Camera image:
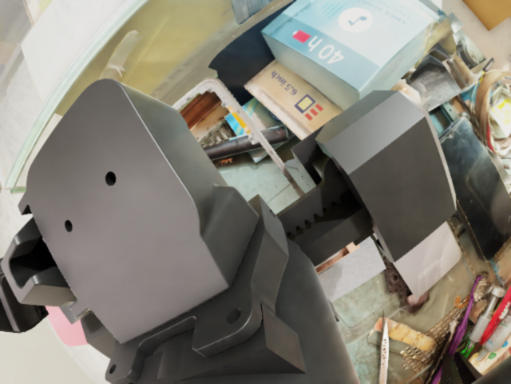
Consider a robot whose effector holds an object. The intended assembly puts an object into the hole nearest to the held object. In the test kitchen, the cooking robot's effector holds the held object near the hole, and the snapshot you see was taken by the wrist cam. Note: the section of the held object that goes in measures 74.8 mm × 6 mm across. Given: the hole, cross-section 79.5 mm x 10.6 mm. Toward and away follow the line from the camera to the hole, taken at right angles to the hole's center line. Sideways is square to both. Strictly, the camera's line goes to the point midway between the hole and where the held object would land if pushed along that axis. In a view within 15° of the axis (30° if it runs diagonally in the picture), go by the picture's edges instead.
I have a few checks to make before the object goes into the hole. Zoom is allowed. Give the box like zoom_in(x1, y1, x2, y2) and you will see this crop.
zoom_in(200, 140, 410, 350)
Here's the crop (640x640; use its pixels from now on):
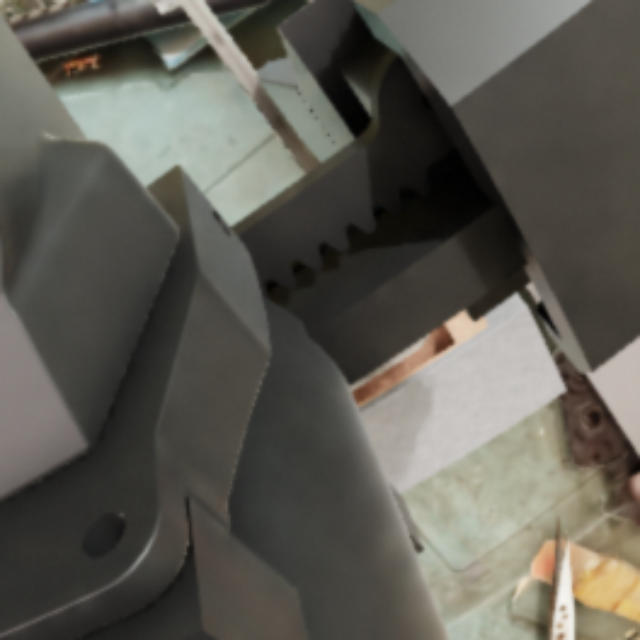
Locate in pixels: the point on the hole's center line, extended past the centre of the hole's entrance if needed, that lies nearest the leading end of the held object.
(321, 402)
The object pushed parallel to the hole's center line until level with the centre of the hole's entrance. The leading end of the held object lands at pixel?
(324, 407)
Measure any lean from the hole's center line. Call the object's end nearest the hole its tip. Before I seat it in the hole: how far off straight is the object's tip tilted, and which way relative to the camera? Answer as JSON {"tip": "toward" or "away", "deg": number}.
{"tip": "toward", "deg": 4}
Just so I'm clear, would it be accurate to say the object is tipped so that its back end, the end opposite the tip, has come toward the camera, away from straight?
No
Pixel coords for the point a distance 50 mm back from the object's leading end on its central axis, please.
(216, 284)
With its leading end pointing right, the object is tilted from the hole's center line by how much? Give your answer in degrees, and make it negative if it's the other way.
+1
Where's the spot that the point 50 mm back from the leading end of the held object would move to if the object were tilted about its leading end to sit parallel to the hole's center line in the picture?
(223, 287)
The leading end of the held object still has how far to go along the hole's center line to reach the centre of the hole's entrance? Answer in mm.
2.4 mm
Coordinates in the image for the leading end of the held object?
(320, 403)
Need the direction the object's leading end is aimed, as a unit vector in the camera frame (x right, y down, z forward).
[0.60, 0.73, 0.34]
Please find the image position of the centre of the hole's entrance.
(325, 406)
